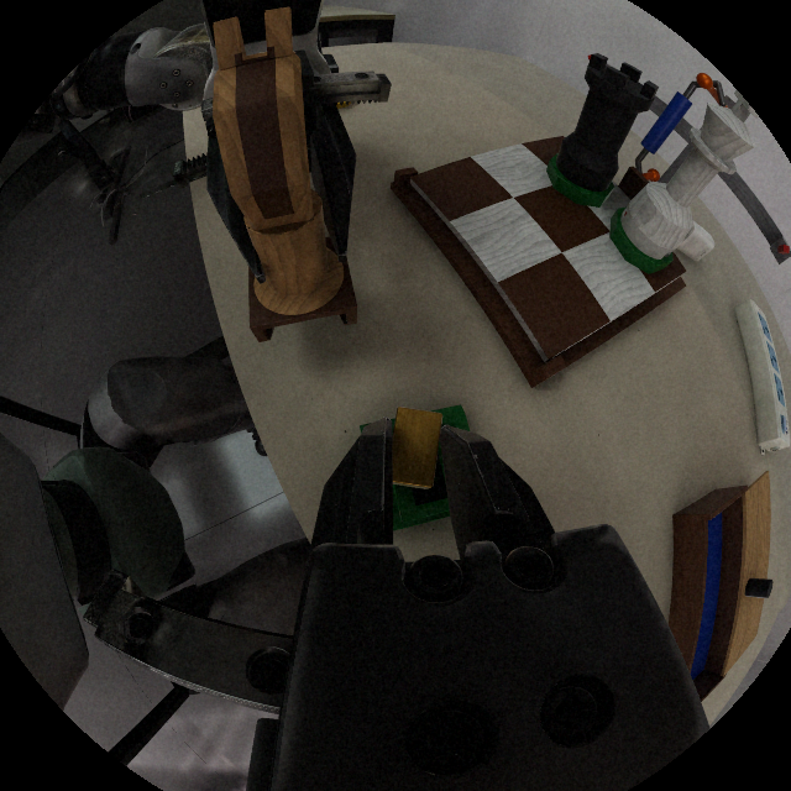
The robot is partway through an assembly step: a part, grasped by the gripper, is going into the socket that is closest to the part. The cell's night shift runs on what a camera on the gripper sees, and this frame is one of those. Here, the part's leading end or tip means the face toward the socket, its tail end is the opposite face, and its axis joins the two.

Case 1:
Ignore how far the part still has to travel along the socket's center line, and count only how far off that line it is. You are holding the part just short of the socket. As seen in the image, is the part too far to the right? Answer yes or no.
No
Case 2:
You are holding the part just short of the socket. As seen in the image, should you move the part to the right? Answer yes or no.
Yes
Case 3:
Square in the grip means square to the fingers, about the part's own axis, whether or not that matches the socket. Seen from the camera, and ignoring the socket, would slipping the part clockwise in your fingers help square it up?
No
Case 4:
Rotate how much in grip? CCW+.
+9°
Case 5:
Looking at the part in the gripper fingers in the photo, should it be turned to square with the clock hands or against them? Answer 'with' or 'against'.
against
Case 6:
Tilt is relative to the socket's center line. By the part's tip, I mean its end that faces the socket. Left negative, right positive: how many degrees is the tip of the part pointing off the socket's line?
5°
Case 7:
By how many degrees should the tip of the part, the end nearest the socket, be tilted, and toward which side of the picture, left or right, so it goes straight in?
5° to the left
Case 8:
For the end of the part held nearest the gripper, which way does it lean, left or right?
left
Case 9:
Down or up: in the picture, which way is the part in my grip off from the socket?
up
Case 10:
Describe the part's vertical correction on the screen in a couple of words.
Move it down
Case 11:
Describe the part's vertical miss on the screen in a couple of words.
Too far up
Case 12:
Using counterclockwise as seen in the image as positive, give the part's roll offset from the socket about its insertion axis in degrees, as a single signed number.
-22
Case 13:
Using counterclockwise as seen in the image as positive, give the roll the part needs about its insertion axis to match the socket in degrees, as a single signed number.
22
